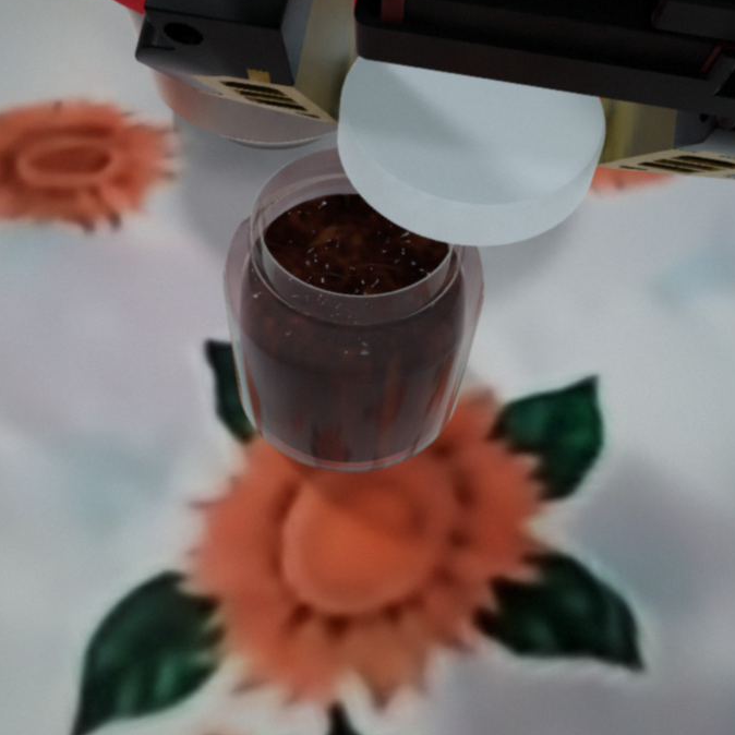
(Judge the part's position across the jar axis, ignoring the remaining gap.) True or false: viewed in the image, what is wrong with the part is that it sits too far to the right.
True

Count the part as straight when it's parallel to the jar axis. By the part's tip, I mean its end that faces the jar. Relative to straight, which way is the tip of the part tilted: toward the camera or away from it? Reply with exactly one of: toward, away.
away

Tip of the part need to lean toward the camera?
Yes
